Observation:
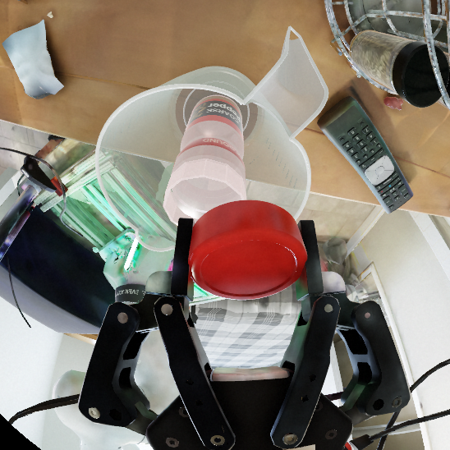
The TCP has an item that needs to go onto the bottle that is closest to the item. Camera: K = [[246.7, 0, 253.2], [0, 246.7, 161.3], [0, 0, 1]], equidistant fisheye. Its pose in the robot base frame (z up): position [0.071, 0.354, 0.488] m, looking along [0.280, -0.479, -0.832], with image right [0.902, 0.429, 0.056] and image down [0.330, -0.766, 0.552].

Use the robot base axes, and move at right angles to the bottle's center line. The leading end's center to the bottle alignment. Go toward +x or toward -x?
-x

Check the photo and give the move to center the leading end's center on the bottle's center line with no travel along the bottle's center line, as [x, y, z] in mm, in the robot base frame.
[-20.8, -8.2, 0.0]

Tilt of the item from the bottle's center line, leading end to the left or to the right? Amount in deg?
Left, 1.7 degrees

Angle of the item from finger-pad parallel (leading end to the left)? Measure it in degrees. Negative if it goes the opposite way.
1.6

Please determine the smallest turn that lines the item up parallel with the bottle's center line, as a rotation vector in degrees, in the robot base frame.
[6, 0, 0]

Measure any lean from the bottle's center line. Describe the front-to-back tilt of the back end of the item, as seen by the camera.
Leaning toward the camera

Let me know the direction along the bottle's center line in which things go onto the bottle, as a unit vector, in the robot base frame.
[0.00, 0.00, -1.00]

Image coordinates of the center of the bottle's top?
(204, 209)

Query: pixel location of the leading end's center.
(244, 241)

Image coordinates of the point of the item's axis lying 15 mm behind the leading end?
(247, 265)

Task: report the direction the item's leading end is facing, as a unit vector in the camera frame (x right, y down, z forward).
[-0.10, -0.48, 0.87]

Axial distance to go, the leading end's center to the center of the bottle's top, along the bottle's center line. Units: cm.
2.3 cm

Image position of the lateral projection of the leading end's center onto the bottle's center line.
(200, 240)

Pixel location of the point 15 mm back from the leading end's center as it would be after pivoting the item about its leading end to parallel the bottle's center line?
(246, 266)

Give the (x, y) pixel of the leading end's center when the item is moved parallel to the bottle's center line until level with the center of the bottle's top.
(243, 210)
